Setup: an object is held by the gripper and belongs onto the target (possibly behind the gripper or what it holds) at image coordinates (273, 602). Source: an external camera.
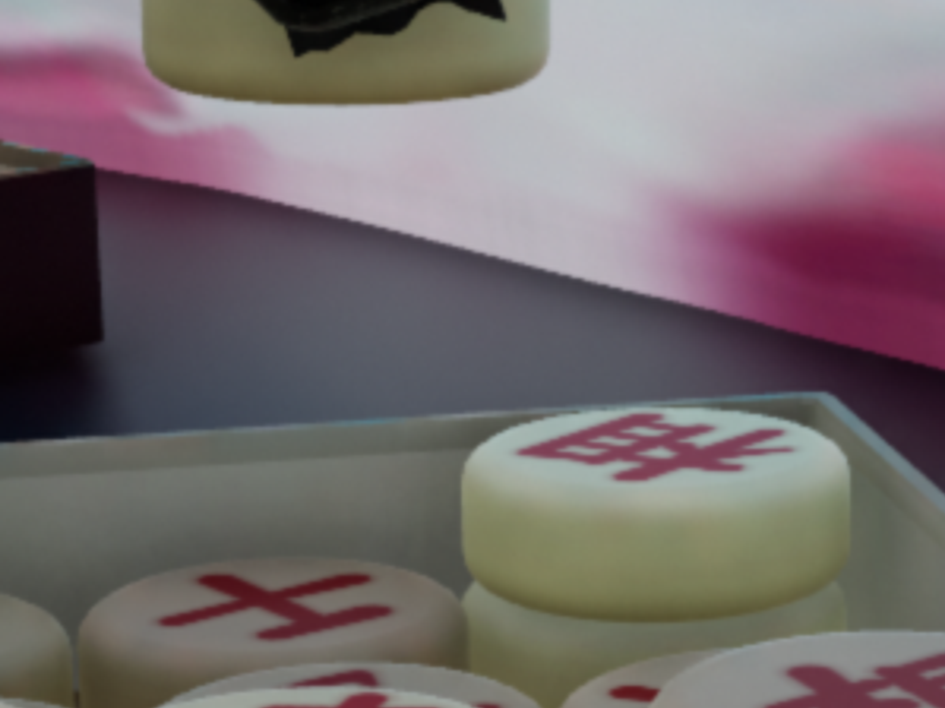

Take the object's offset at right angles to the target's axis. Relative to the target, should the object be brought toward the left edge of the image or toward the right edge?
It should be brought toward the left edge.
